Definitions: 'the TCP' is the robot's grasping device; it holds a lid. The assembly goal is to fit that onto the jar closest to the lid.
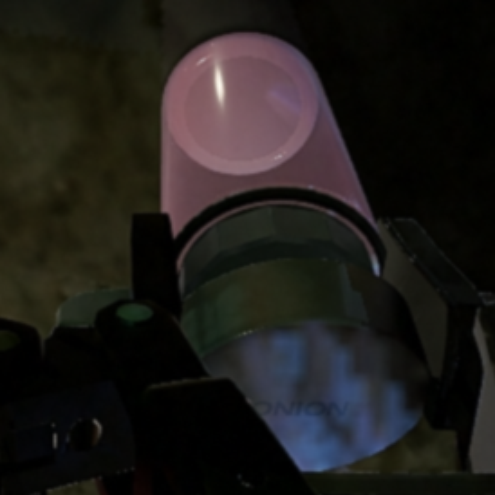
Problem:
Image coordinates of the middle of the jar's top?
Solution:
(281, 321)

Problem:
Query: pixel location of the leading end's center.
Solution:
(285, 342)

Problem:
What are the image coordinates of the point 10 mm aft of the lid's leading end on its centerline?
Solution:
(295, 392)

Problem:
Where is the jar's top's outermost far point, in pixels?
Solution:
(295, 397)

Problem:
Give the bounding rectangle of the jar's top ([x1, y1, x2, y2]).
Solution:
[176, 234, 385, 398]

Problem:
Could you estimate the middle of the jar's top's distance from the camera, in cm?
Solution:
16.1 cm

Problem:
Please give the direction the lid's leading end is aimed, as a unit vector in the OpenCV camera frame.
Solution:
[-0.02, -0.63, 0.78]

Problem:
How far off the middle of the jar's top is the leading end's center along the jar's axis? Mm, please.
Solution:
5.5 mm

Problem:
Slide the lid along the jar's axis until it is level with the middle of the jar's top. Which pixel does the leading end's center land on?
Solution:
(281, 321)

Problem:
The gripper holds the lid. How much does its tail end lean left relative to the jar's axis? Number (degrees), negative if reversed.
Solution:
0

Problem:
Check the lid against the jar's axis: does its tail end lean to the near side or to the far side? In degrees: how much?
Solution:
Far side, 12°

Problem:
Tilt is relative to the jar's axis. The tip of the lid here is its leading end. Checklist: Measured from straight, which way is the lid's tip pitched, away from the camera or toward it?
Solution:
The tip is pitched 12° toward the camera.

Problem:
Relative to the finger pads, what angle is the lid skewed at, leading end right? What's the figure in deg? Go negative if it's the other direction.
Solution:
0
